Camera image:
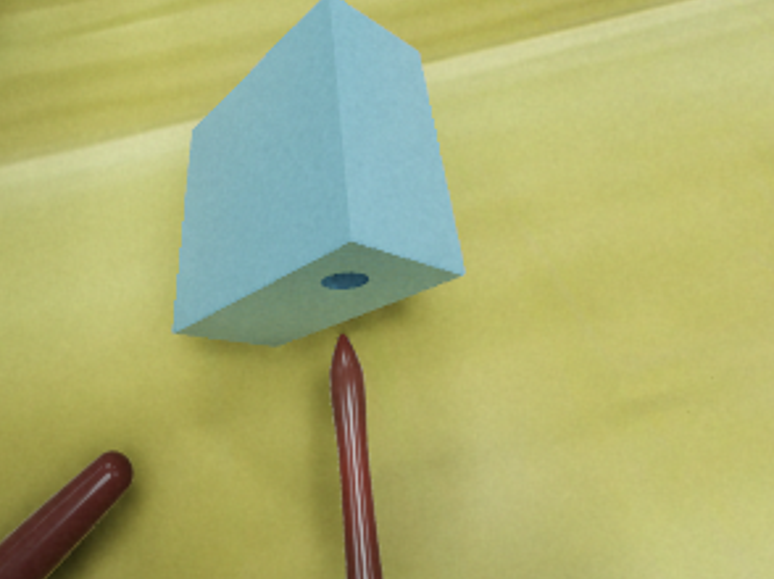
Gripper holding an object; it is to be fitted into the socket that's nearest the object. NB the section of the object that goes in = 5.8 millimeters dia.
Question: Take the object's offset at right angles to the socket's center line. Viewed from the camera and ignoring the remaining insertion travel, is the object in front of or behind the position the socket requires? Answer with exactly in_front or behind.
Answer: in_front
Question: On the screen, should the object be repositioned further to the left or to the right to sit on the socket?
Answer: It should be repositioned further to the right.
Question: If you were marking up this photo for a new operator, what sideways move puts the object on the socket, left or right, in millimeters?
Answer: Right, 1 mm
